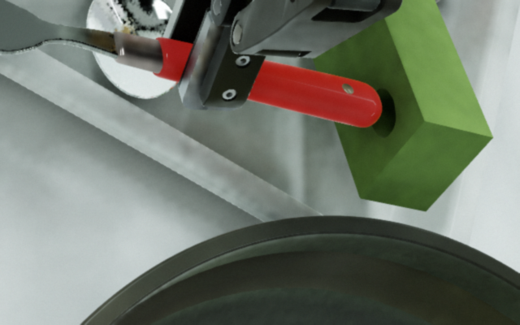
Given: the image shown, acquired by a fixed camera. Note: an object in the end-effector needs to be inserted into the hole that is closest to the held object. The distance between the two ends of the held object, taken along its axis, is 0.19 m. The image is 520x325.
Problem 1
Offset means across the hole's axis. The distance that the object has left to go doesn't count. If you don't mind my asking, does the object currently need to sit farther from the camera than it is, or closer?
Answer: farther
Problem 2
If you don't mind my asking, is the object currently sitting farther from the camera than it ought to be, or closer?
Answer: closer
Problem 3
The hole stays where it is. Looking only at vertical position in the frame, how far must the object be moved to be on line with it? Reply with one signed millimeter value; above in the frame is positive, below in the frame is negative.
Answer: -1.1 mm
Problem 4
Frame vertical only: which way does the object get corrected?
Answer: Toward the bottom
